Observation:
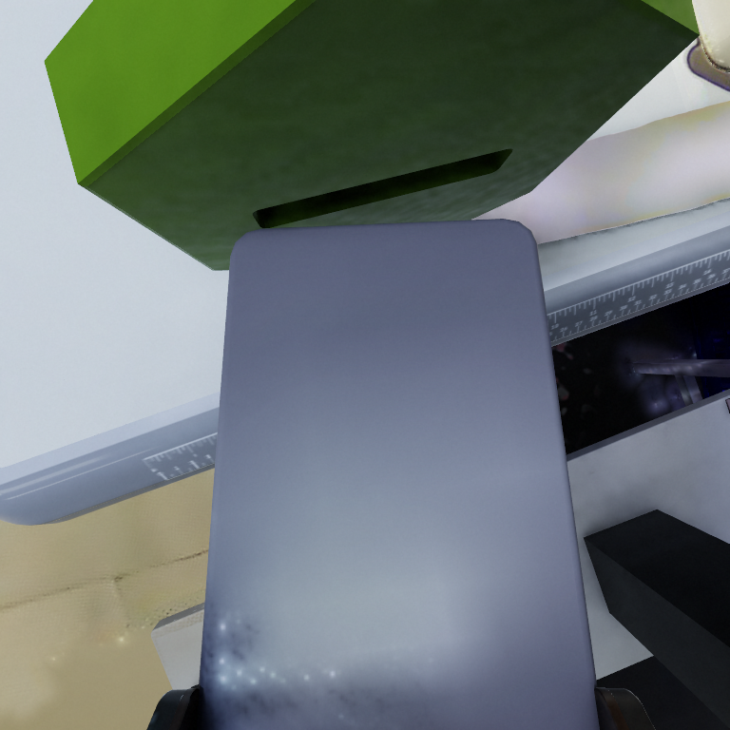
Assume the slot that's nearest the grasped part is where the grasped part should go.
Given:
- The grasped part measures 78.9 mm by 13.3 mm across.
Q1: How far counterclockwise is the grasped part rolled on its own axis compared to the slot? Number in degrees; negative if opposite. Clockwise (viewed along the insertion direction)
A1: +3
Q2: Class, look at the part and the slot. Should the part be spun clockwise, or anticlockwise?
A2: clockwise
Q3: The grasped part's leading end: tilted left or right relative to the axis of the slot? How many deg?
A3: right, 11 deg
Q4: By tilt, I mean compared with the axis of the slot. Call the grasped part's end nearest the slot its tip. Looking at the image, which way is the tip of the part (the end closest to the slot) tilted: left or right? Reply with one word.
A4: right
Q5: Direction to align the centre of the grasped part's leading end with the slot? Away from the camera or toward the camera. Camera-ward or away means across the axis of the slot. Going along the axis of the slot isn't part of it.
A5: away
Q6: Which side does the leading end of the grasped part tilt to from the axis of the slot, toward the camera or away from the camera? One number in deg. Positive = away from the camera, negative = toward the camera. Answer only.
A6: +17
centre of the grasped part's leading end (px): (380, 233)
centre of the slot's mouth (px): (382, 190)
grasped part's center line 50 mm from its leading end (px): (385, 417)
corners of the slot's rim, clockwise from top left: (250, 211), (516, 146), (496, 172), (262, 229)
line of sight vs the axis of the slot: 69 deg
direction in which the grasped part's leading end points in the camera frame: [-0.02, -0.97, 0.24]
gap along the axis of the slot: 17.9 mm
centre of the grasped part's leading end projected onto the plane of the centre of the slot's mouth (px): (364, 169)
